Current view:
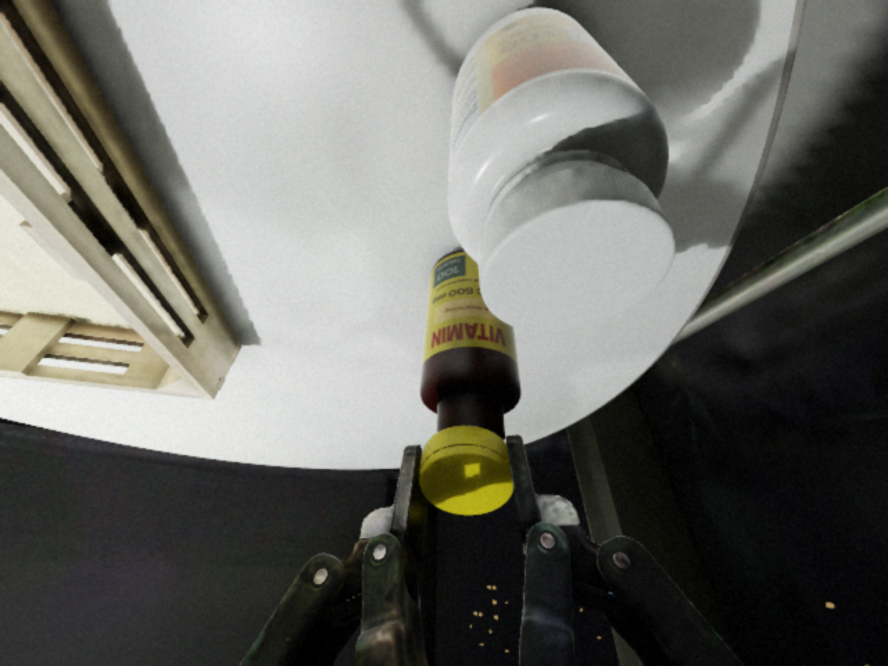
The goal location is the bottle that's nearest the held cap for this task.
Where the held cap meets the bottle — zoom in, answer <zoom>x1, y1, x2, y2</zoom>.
<zoom>390, 390, 530, 530</zoom>
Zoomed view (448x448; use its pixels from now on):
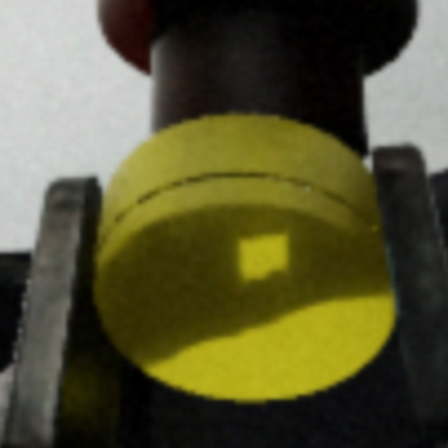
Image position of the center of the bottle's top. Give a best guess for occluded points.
(257, 152)
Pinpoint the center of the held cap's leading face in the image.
(243, 218)
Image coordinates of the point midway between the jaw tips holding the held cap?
(241, 200)
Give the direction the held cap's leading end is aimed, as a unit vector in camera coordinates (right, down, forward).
[0.06, -0.47, 0.88]
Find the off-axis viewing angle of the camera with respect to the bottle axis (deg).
72°
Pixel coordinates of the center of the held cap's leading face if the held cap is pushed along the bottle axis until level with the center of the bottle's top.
(243, 153)
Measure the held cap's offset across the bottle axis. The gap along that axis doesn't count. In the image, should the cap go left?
No
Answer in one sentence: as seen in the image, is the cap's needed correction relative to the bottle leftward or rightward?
Its needed correction is rightward.
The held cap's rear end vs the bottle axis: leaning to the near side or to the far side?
near side
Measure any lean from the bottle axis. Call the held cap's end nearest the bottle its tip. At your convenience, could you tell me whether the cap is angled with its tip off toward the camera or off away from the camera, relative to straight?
Away
